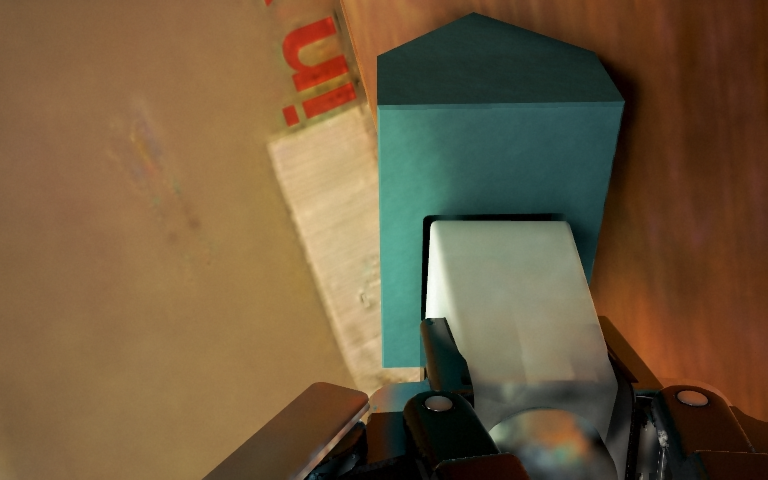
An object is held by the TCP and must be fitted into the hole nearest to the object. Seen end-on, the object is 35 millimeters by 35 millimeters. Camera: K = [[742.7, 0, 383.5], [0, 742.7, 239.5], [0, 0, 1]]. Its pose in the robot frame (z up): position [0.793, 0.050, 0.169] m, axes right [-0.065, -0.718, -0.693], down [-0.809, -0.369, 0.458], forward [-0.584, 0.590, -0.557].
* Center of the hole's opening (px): (490, 271)
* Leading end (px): (493, 276)
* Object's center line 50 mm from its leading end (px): (528, 413)
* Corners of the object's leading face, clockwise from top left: (430, 218), (569, 219), (551, 329), (424, 329)
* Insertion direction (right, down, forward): [-0.01, -0.58, 0.81]
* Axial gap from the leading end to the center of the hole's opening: 3 mm
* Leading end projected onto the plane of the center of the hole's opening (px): (492, 270)
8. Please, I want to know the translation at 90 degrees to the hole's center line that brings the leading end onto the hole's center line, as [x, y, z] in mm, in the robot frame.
[-0.2, 0.4, 0.4]
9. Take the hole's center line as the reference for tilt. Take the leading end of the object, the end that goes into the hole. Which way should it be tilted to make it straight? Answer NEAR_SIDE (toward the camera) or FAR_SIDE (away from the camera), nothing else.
NEAR_SIDE
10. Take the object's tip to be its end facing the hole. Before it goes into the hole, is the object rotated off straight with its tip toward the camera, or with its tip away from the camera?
It's rotated with its tip away from the camera.
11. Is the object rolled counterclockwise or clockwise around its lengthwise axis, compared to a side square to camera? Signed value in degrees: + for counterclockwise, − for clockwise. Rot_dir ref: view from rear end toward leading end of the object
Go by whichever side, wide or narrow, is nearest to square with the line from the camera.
-17
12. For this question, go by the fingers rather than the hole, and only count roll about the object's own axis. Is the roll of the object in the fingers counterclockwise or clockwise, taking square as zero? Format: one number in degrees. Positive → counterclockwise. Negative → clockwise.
-1
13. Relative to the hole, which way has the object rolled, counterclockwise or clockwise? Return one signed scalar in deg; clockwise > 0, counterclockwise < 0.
2
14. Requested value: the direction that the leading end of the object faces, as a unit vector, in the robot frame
[-0.08, 0.71, -0.70]
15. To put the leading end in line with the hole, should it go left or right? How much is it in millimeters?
Left, 1 mm
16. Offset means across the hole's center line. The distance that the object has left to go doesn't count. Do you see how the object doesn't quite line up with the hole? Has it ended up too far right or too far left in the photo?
It's ended up too far right.
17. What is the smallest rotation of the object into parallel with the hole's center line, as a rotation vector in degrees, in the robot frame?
[-1, -3, -3]
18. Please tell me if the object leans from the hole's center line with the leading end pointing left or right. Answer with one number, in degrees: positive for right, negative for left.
-1
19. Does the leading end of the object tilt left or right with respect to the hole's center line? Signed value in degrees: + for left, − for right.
1
